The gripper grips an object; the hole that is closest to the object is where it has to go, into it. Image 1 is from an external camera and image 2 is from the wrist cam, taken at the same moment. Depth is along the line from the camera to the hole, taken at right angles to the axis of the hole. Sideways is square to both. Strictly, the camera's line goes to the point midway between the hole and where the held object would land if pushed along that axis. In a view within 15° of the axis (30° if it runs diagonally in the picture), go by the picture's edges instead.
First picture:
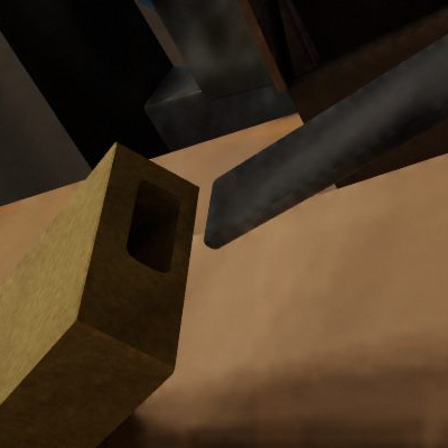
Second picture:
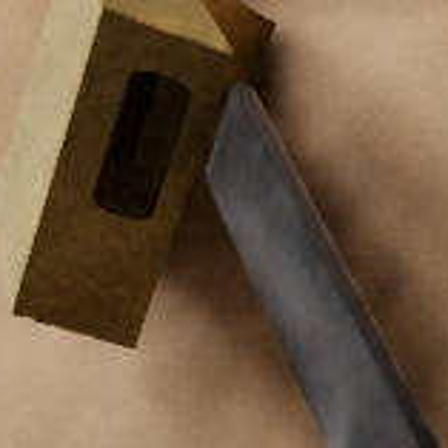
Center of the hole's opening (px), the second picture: (141, 147)
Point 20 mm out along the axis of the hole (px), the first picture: (226, 144)
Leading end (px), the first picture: (212, 215)
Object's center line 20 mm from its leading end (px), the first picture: (301, 162)
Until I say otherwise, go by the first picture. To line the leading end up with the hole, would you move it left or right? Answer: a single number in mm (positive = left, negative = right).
+5.7
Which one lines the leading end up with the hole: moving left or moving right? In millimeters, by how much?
5.7 mm left
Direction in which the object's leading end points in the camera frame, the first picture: [-0.61, 0.42, 0.67]
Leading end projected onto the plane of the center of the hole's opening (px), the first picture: (203, 225)
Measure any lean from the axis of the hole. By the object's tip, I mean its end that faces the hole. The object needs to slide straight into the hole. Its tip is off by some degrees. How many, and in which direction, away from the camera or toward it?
5.6 degrees, away from the camera.
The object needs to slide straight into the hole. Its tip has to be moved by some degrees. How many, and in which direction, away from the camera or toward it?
5.6 degrees, toward the camera.
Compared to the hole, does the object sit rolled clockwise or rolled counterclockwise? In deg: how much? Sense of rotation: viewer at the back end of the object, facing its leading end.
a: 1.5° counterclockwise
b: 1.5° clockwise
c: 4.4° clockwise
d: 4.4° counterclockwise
d
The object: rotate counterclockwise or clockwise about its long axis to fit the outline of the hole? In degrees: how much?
4.4° clockwise
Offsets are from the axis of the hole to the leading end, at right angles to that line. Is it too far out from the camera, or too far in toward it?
Too far out from the camera, 8.4 mm.
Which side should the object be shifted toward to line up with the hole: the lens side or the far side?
the lens side
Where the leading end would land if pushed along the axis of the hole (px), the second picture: (224, 125)
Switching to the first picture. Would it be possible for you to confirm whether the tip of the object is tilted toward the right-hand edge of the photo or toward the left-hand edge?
It is tilted toward the left-hand edge.
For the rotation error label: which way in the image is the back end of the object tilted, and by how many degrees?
Right, 12.0°
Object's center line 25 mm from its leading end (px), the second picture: (281, 242)
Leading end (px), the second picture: (227, 131)
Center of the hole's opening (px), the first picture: (154, 225)
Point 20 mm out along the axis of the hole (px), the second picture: (162, 199)
